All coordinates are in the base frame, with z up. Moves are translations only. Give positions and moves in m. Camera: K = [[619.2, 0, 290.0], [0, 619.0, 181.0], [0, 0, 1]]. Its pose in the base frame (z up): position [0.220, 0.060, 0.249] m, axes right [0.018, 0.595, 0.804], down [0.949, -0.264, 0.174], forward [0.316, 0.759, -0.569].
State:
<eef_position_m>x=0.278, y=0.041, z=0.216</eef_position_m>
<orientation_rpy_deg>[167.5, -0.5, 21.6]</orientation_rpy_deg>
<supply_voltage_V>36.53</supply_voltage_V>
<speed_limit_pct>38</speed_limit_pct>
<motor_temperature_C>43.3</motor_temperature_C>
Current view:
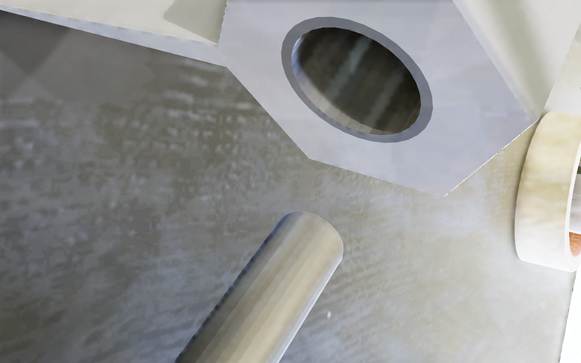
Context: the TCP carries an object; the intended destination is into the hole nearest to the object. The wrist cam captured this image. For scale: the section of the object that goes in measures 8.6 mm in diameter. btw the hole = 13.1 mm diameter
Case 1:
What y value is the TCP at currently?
0.041 m
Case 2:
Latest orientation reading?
[167.5, -0.5, 21.6]
